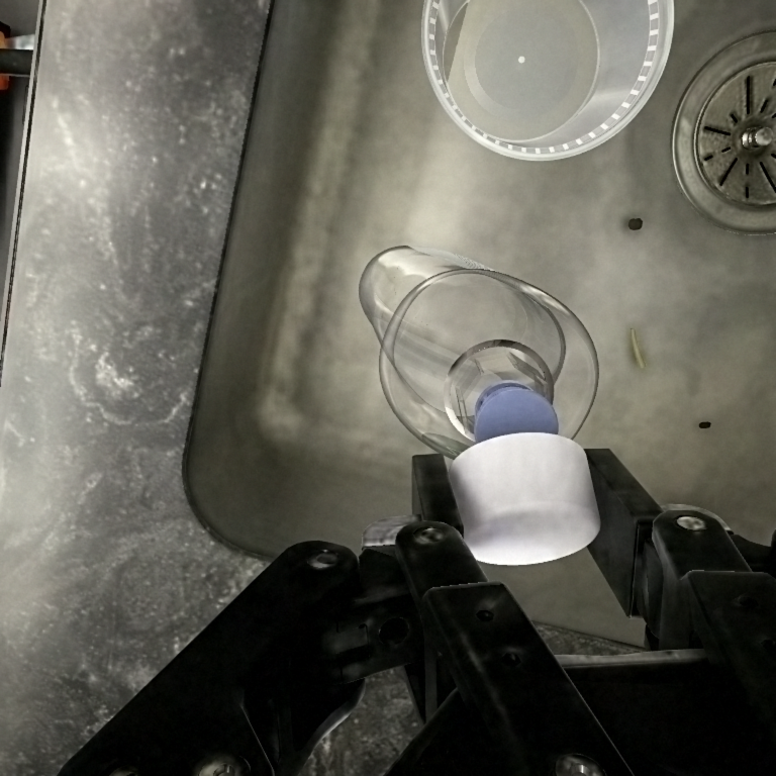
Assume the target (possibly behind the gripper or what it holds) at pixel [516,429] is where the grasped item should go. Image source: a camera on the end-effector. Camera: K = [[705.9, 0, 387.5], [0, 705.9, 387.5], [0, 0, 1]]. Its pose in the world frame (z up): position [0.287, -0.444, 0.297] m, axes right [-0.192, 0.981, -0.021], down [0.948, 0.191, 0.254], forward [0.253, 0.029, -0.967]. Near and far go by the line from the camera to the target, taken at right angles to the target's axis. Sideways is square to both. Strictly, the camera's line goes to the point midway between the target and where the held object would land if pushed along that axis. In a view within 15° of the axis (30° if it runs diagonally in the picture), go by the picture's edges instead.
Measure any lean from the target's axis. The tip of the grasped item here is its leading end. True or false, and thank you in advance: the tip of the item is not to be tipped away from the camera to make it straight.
False
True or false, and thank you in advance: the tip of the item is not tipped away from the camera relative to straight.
True
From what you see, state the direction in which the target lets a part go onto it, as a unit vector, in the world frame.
[0.00, 0.00, -1.00]
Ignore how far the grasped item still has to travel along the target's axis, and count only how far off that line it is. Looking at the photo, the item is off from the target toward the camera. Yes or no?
No
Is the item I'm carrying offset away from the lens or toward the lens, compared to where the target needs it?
It's offset away from the lens.
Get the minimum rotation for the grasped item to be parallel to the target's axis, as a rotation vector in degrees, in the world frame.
[11, -38, 0]
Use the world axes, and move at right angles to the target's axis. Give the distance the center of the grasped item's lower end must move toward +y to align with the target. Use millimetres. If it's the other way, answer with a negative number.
0
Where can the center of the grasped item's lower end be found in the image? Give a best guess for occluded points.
(516, 468)
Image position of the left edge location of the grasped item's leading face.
(450, 482)
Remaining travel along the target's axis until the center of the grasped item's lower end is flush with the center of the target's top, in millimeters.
10 mm
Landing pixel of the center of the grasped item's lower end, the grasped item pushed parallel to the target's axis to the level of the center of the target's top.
(509, 452)
